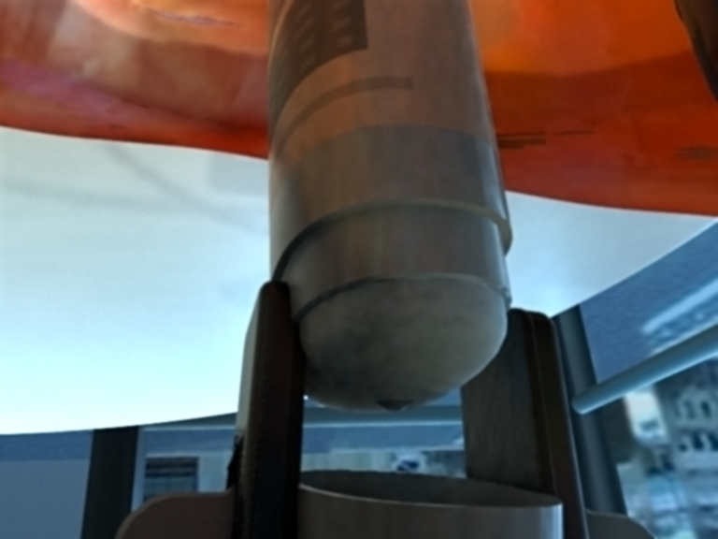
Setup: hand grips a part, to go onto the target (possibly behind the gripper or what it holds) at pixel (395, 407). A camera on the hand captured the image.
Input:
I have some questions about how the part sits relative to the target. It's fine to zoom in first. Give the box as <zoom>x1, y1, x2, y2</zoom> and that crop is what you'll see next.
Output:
<zoom>180, 99, 620, 539</zoom>
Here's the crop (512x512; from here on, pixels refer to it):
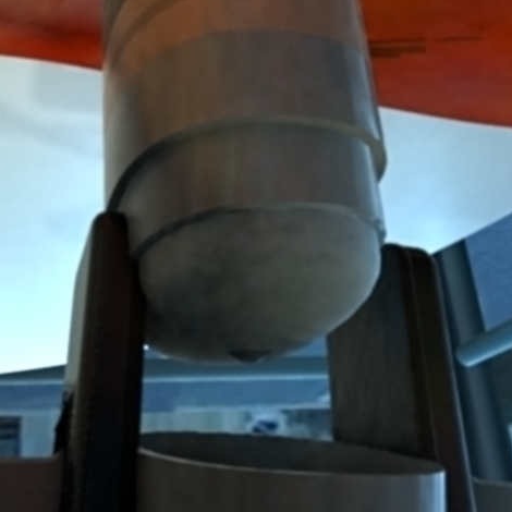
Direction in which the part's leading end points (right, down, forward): [0.05, -0.97, 0.24]
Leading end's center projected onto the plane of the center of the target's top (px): [256, 361]
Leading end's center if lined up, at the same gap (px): [258, 446]
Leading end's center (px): [264, 448]
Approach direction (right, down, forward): [-0.07, -0.91, 0.42]
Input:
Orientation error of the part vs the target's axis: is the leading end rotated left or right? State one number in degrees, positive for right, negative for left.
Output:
+8
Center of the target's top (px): [250, 358]
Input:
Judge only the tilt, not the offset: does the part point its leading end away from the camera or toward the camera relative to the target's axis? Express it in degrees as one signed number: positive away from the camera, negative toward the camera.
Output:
-11
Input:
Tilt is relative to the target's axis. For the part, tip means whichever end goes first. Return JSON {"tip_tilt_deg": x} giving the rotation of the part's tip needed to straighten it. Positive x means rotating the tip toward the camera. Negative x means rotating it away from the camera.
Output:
{"tip_tilt_deg": -11}
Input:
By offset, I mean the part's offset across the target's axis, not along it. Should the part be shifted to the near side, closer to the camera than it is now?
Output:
Yes
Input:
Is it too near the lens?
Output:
No
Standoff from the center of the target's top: 9.6 mm
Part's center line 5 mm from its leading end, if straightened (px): [269, 496]
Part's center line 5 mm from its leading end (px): [263, 496]
